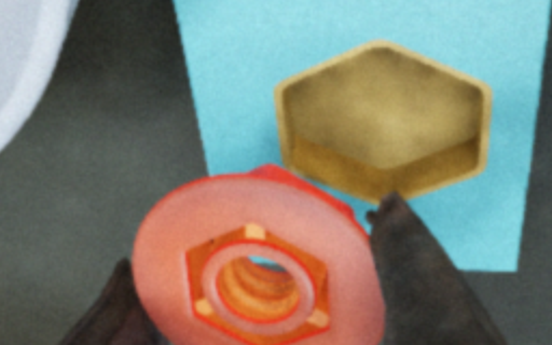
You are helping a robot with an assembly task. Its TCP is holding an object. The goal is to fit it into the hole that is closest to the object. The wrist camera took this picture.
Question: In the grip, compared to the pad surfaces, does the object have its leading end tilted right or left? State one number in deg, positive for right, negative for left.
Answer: 0

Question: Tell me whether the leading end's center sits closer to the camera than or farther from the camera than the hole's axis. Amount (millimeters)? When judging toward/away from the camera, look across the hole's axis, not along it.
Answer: Farther, 7.7 mm

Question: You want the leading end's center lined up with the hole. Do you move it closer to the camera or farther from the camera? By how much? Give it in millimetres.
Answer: Closer, 7.7 mm

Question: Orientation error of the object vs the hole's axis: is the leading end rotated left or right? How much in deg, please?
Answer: Right, 6 deg

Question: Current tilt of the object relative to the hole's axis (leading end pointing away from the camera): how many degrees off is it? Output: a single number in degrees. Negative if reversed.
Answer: 14

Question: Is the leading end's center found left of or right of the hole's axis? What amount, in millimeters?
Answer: Left, 14.4 mm

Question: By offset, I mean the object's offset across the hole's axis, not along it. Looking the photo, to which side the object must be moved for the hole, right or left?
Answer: Right
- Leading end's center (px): (276,239)
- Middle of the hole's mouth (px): (381,129)
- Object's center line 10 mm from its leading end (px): (260,281)
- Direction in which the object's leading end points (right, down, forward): [0.22, -0.50, 0.84]
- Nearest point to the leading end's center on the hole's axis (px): (377,215)
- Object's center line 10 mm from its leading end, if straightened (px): (268,294)
